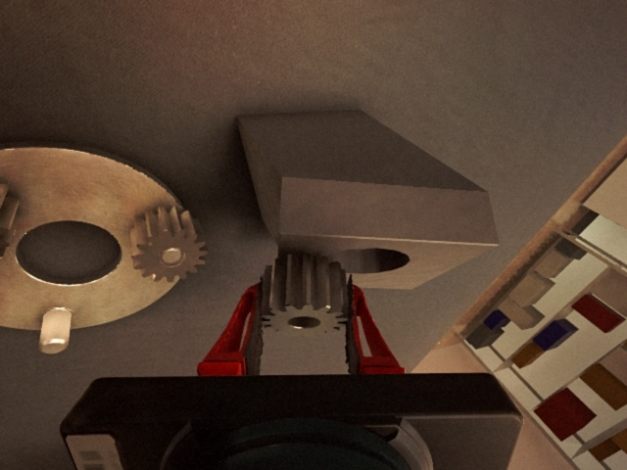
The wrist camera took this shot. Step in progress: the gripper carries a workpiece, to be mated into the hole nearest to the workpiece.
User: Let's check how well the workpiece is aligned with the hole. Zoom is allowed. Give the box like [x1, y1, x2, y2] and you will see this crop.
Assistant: [120, 120, 470, 470]
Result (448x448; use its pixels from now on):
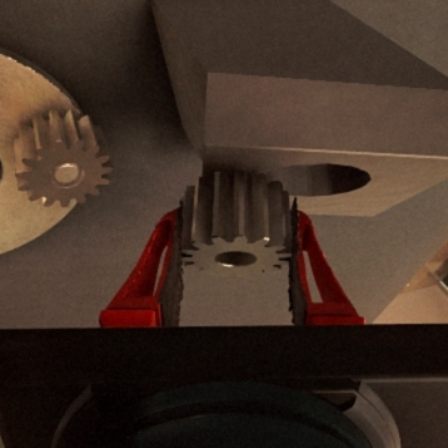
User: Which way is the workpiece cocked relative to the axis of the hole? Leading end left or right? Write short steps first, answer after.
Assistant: Leading end at (236, 197)
20 mm back along its center line: (235, 245)
If it were straight, that would be at (235, 248)
The difference has a component of 1.8 px right
At about 2.62 px/mm, that's 1.8 / 2.62 = 0.7 mm
Its back end leans asin(0.7 / 20) = 2° that way, so its leading end points left
Answer: left
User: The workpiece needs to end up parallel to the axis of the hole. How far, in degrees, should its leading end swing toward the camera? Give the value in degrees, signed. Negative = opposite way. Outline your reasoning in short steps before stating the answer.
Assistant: If it were straight, the workpiece would be seen about 75° from end-on
It's seen about 62° from end-on
Its back end leans 75 - 62 = 13° toward the camera, so its leading end points away from the camera
Answer: 13
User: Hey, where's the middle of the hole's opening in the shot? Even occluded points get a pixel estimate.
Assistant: (312, 182)
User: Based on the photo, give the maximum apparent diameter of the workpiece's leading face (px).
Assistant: 105
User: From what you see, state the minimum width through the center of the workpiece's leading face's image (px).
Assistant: 51
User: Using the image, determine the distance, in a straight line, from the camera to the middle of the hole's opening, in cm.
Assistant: 16.9 cm
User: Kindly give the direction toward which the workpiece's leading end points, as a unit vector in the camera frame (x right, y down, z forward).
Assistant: [-0.01, -0.81, 0.58]
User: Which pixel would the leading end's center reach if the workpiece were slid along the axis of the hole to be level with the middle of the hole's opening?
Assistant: (236, 180)
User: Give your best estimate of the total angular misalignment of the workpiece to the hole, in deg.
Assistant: 14
